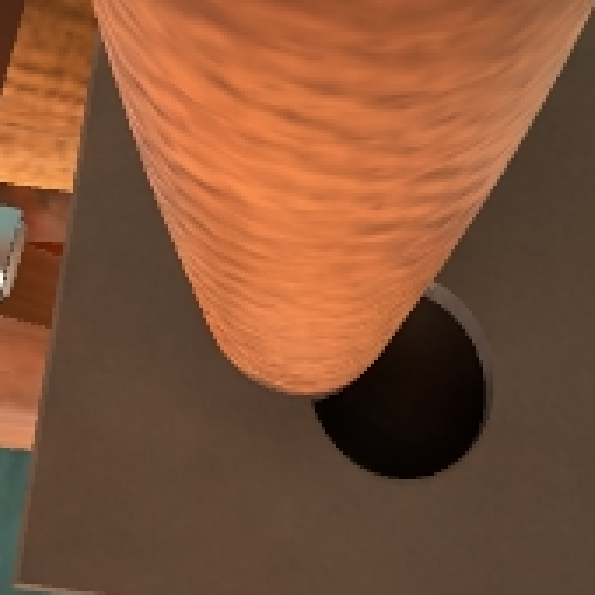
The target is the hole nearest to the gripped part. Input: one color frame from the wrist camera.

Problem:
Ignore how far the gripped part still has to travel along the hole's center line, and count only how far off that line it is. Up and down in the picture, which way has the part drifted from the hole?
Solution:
Up
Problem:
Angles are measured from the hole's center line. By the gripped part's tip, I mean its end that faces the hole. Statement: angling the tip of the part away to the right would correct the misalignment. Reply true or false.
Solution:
true
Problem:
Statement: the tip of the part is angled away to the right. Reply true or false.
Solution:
false
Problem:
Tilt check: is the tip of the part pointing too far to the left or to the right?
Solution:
left
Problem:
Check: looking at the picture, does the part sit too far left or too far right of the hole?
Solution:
Too far left
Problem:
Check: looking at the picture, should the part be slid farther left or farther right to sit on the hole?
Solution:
Farther right
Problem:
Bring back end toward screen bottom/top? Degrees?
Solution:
Toward screen bottom, 4°
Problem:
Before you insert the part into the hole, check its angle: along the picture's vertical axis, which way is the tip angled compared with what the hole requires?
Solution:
Down
